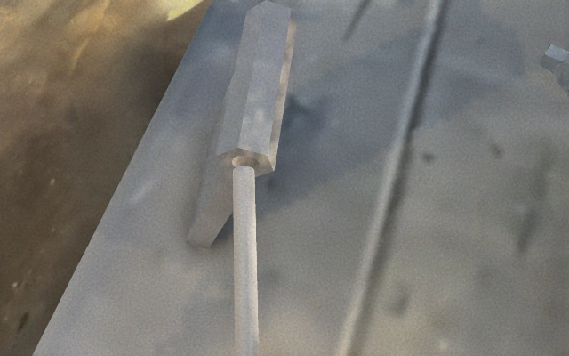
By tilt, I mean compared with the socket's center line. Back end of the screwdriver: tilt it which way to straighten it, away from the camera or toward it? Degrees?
Toward the camera, 8°

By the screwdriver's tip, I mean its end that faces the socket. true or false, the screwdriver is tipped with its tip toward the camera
true

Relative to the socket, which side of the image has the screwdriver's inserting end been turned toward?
Left

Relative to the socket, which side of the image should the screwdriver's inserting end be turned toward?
Right

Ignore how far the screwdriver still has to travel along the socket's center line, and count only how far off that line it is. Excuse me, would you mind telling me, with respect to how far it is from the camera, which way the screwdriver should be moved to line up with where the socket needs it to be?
Farther from the camera
